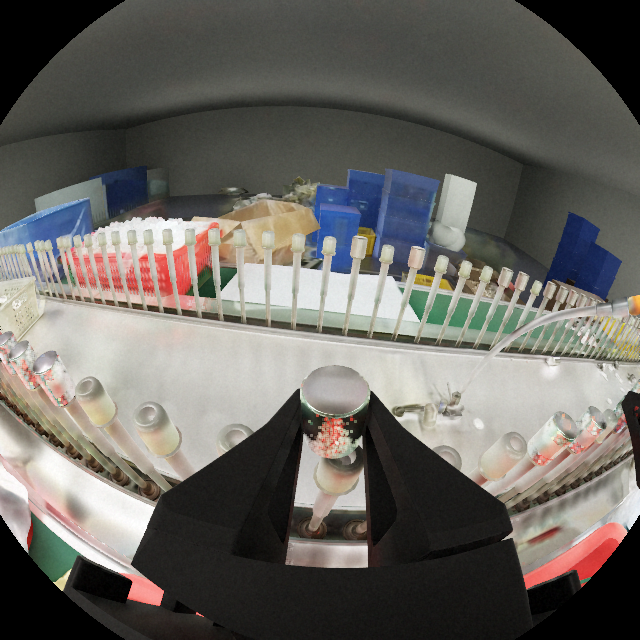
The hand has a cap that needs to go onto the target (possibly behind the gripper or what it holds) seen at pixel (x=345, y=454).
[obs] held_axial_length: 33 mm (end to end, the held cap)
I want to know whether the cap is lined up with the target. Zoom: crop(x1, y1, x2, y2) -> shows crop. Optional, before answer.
crop(270, 340, 420, 490)
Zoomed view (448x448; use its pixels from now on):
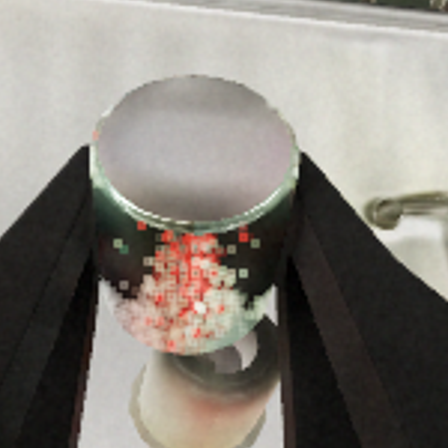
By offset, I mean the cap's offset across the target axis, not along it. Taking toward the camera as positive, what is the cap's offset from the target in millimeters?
-6.3 mm
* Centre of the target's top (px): [224, 341]
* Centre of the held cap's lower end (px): [187, 279]
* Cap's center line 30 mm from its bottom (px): [194, 155]
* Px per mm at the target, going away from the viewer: 5.8
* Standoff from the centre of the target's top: 4.0 mm
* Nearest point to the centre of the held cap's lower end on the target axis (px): [229, 330]
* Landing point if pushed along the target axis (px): [184, 291]
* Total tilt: 6.2 degrees
